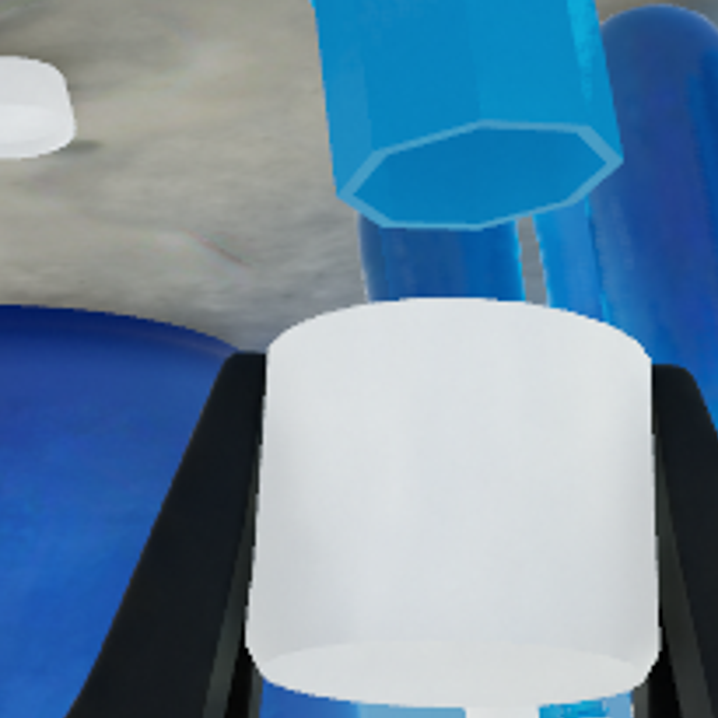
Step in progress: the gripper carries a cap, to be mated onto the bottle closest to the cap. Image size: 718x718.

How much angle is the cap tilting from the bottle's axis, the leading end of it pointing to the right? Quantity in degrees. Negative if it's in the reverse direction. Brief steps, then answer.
Leading end at x=458, y=369
20 mm back along its center line: x=453, y=622
If it were straight, that would be at x=492, y=623
The difference has a component of 38.2 px to the left
At about 13.26 px/mm, that's 38.2 / 13.26 = 2.9 mm
Its tail end leans asin(2.9 / 20) = 8° that way, so its leading end points to the right
Answer: +8
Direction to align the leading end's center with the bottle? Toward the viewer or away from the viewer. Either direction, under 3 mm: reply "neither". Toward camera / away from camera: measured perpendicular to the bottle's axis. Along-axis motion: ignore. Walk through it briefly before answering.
Leading end at x=458, y=369, bottle at x=480, y=179
Gap along the axis ≈ 18.8 mm
Pushed straight on, it lands at x=428, y=155
Its miss has a component of 30.7 px toward the viewer
Scale that way ≈ 4.39 px/mm
Offset = 30.7 / 4.39 = 7.0 mm
Answer: Away
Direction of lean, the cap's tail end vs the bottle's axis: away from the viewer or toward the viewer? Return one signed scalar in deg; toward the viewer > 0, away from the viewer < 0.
+4
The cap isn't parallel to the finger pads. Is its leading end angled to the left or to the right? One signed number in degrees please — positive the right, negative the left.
0
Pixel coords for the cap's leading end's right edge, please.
x=650, y=368
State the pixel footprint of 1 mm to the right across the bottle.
11.3
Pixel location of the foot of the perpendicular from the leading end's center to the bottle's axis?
x=511, y=384
